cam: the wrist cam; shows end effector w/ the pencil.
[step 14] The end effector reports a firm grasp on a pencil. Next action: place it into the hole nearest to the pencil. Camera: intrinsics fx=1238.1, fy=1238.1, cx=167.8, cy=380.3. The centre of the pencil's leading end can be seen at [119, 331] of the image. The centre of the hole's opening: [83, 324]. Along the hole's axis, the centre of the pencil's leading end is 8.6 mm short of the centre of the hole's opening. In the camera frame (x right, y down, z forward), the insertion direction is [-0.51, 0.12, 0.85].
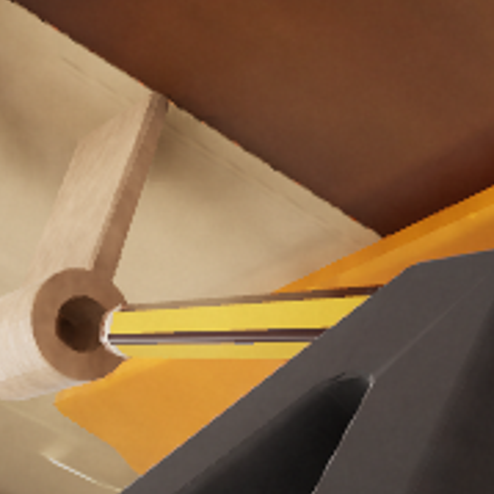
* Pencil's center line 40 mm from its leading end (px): [287, 325]
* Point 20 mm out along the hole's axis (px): [156, 297]
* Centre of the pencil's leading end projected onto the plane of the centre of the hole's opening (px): [89, 340]
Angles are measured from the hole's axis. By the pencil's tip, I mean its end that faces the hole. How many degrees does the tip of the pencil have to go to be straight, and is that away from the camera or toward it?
6°, toward the camera
